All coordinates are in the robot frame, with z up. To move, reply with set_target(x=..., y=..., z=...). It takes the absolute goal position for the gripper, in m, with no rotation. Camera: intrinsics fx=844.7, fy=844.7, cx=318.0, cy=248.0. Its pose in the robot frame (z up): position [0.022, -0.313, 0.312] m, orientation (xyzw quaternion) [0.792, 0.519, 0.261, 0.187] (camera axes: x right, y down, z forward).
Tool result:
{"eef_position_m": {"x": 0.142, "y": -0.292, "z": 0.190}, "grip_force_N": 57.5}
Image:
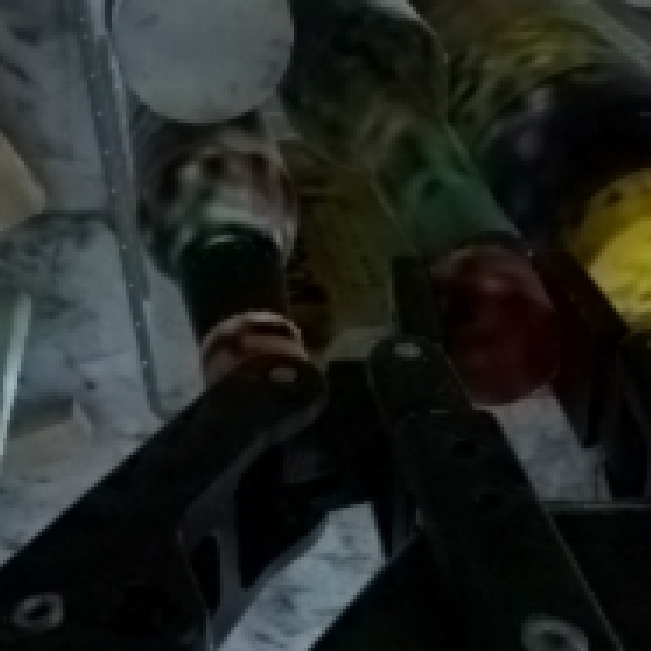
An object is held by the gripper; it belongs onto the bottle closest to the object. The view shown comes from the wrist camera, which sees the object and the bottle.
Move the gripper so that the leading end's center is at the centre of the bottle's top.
set_target(x=0.144, y=-0.288, z=0.181)
